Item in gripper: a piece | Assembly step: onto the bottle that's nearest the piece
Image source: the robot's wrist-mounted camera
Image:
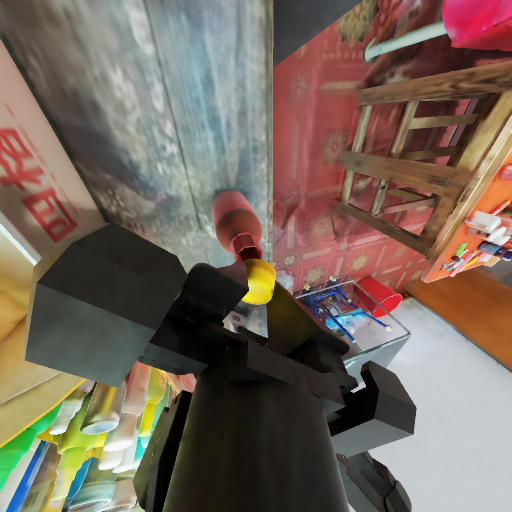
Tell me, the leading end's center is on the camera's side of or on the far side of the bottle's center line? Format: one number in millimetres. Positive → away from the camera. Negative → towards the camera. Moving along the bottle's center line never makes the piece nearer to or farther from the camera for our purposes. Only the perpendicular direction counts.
+3.4
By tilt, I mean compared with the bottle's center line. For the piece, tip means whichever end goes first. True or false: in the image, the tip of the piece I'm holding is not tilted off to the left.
True
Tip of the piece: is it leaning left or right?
Right.
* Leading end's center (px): (257, 270)
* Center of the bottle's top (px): (249, 257)
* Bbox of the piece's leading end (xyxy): [240, 257, 275, 281]
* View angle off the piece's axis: 50°
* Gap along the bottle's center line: 17.7 mm
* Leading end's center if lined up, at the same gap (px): (253, 268)
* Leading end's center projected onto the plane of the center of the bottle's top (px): (253, 259)
